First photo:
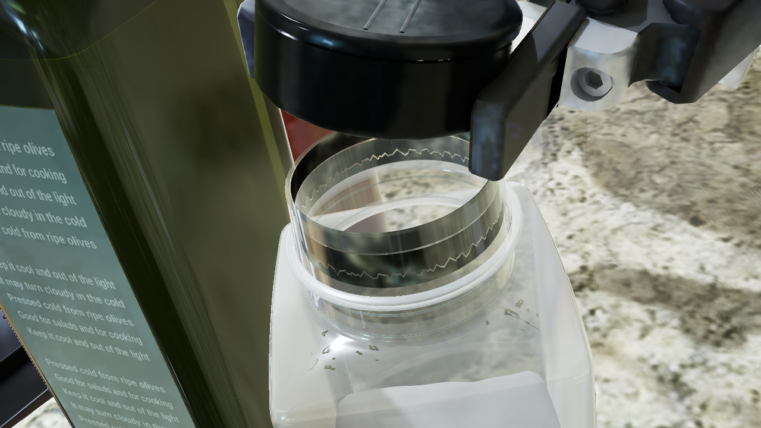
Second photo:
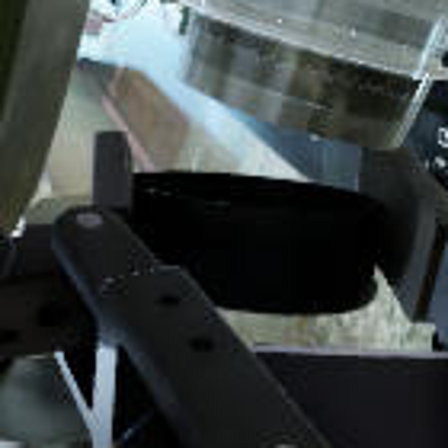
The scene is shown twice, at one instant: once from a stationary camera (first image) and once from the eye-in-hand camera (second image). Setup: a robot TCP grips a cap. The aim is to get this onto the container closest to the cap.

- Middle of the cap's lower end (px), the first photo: (381, 80)
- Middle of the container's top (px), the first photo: (390, 166)
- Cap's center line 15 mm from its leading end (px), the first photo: (388, 13)
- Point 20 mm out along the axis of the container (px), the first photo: (376, 87)
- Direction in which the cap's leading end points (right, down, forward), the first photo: [-0.09, 0.83, 0.55]
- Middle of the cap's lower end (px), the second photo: (248, 188)
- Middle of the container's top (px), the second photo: (284, 108)
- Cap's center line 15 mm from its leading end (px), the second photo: (242, 257)
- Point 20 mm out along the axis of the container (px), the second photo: (255, 193)
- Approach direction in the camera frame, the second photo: [0.24, -0.93, -0.27]
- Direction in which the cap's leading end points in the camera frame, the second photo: [0.07, -0.99, -0.09]
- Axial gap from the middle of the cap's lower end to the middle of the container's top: 17.4 mm
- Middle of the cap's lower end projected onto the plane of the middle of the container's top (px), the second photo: (274, 110)
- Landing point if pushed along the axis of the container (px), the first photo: (393, 147)
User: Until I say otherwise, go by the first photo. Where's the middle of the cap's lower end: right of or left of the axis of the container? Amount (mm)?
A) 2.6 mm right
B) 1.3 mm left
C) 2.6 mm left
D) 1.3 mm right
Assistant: D
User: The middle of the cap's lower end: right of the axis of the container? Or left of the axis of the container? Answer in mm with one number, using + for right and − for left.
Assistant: +1.3
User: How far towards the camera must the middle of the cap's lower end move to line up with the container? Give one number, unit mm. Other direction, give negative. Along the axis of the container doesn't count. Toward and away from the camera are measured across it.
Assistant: +7.7
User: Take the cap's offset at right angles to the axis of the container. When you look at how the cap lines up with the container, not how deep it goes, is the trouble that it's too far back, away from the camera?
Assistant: Yes
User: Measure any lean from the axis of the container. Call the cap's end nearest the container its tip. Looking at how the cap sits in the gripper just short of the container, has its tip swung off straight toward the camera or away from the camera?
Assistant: Its tip has swung 2° toward the camera.
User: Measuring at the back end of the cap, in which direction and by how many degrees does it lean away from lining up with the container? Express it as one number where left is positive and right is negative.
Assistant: -15°
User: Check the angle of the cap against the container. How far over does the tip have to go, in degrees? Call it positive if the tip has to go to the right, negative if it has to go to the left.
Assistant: +15°
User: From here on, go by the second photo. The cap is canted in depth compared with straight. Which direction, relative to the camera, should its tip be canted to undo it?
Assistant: Toward the camera
